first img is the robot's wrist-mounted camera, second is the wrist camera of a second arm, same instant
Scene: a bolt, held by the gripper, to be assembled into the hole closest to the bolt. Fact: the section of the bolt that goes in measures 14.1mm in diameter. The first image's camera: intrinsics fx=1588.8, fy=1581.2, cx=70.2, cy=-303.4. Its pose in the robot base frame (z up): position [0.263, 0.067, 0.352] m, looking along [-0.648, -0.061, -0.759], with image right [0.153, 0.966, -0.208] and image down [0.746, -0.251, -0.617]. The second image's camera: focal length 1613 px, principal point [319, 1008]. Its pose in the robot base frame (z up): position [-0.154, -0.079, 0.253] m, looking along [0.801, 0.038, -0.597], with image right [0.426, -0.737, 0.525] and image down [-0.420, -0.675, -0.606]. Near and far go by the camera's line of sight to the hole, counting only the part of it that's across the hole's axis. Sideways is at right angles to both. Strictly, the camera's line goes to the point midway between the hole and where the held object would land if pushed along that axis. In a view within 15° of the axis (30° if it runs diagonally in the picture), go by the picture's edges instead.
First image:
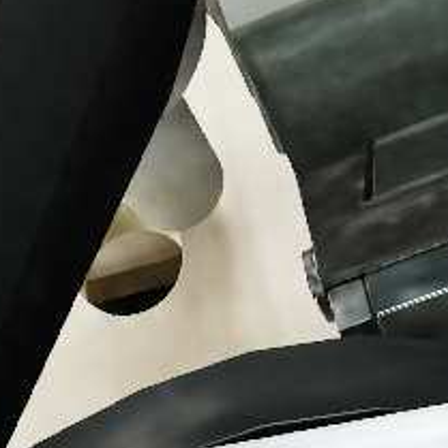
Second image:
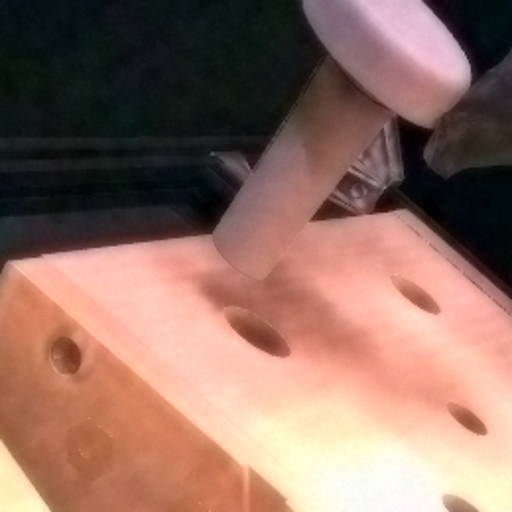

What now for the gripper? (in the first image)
Tilt the bolt's top 5.9° right and 3.8° towards the camera, pivoting on its lower end. Shift the bolt 11 mm left and 2 mm towards the camera. Then push it straight in.
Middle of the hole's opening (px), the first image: [125, 257]
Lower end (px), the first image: [176, 184]
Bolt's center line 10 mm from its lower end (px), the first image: [156, 155]
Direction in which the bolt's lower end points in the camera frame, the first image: [0.33, 0.61, 0.72]
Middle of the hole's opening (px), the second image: [257, 331]
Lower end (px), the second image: [239, 255]
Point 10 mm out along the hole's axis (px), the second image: [281, 290]
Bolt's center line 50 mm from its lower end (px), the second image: [387, 43]
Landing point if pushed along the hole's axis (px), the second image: [213, 301]
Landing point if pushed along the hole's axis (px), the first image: [188, 213]
